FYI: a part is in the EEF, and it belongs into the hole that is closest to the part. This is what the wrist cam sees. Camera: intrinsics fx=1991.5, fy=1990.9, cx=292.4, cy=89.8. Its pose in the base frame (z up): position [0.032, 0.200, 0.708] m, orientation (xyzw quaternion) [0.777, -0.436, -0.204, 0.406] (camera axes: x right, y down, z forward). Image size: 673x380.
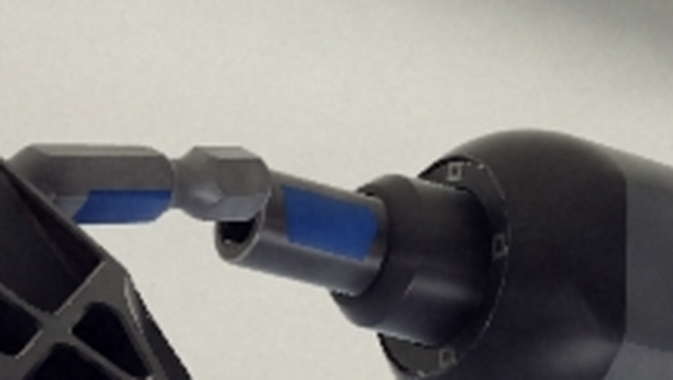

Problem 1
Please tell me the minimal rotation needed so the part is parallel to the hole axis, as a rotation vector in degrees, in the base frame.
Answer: [-18, 0, 5]
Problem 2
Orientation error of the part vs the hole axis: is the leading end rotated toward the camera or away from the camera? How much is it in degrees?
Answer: 15° away
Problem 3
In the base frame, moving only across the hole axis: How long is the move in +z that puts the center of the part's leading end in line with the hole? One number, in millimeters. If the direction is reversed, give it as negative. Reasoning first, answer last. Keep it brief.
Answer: Move down in the image ≈ 3.2 mm, along [-0.59, -0.03, 0.80]
Move away from the camera ≈ 8.1 mm, along [-0.80, 0.03, -0.59]
z: 3.2 × 0.8 + 8.1 × -0.59 = -2.2 mm
Final answer: -2.2
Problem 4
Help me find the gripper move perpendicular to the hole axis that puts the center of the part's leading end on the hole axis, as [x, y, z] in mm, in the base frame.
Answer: [-8.4, 0.1, -2.2]
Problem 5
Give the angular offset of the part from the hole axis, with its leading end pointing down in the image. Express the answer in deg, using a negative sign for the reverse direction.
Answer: -12
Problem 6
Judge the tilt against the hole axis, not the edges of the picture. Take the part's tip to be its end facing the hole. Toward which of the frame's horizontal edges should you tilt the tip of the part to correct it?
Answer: Toward the bottom edge
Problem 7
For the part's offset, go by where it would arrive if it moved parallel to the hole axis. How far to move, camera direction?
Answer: 8.1 mm away from the camera.
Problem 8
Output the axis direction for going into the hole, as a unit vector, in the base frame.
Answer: [0.00, -1.00, -0.04]
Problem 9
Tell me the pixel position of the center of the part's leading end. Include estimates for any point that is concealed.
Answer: (252, 183)
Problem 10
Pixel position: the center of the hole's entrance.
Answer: (238, 213)
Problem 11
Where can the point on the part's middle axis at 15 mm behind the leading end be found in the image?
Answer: (128, 183)
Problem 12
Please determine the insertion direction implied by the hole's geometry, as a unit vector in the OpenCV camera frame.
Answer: [0.84, 0.26, 0.48]
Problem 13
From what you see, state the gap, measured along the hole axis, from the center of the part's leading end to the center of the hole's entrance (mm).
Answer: 3.7
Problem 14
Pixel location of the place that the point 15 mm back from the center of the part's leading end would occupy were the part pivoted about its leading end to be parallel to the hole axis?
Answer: (113, 145)
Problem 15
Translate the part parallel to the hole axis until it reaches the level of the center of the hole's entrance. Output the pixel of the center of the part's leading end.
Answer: (285, 192)
